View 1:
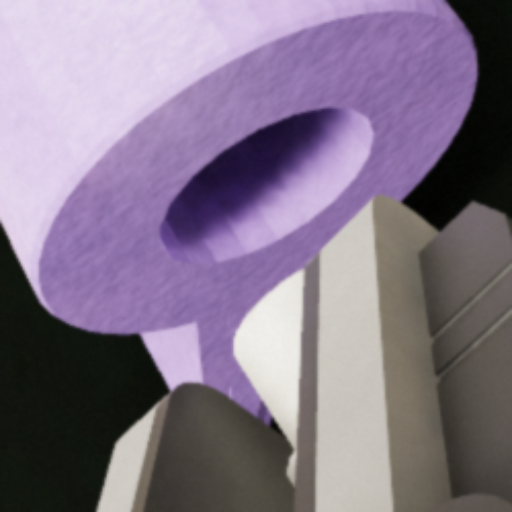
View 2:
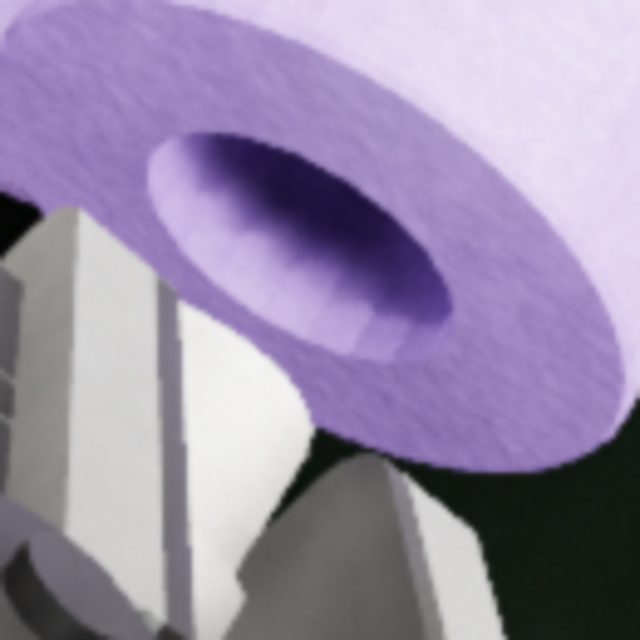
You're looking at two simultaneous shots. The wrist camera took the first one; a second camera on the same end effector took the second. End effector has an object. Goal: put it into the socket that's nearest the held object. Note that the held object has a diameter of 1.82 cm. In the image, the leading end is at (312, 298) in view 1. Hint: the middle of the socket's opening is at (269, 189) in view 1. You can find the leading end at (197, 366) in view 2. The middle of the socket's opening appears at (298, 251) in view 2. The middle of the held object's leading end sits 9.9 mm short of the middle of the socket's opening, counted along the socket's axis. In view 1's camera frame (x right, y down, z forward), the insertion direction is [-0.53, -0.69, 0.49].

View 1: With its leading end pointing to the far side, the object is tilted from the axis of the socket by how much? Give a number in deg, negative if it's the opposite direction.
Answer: -1
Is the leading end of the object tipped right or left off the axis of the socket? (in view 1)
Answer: left
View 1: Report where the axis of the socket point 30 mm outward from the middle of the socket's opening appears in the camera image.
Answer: (470, 498)
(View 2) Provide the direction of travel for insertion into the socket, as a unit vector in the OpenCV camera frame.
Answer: [0.50, -0.77, 0.40]
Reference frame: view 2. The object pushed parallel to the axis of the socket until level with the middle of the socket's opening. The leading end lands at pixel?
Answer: (284, 231)
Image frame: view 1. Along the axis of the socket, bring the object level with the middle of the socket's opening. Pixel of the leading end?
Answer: (251, 201)
